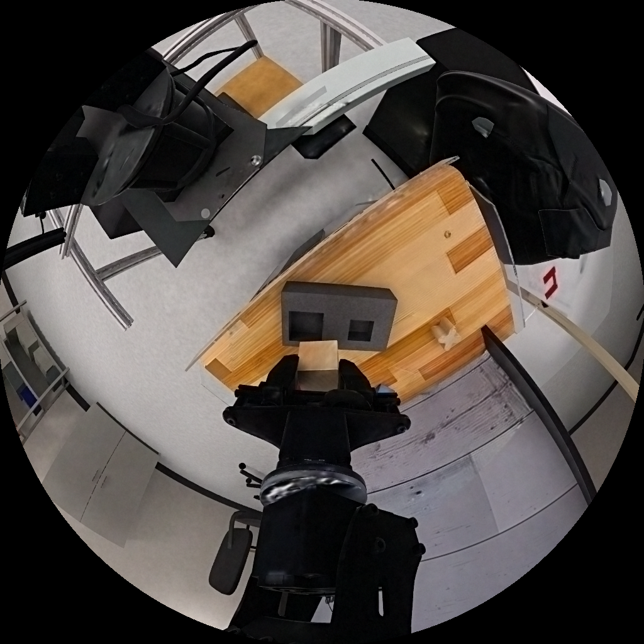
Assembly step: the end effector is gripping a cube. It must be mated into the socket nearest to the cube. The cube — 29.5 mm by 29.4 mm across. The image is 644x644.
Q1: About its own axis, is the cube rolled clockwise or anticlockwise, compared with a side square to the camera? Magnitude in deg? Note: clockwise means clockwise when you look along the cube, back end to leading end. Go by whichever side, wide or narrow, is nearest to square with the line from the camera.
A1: anticlockwise, 7.7°
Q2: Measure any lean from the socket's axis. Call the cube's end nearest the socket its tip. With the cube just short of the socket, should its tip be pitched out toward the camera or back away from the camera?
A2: Back away from the camera
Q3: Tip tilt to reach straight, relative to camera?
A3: 9.6° away from the camera.
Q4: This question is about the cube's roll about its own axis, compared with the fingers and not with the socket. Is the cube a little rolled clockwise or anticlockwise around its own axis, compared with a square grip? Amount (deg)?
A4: anticlockwise, 7.7°
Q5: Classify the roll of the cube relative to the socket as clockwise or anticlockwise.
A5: anticlockwise
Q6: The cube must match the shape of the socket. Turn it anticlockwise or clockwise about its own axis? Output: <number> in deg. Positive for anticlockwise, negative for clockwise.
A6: -8.9
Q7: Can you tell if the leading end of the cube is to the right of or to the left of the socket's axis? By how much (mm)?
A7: right, 14.8 mm
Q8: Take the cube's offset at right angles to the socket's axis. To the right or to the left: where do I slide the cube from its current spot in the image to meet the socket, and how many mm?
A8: To the left, 14.8 mm
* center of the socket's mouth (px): (305, 327)
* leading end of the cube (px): (320, 353)
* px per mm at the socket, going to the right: 1.1
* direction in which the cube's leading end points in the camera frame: [0.03, -0.62, 0.79]
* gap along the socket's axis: 35.1 mm
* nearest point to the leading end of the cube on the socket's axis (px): (302, 349)
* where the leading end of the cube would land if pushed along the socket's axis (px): (321, 331)
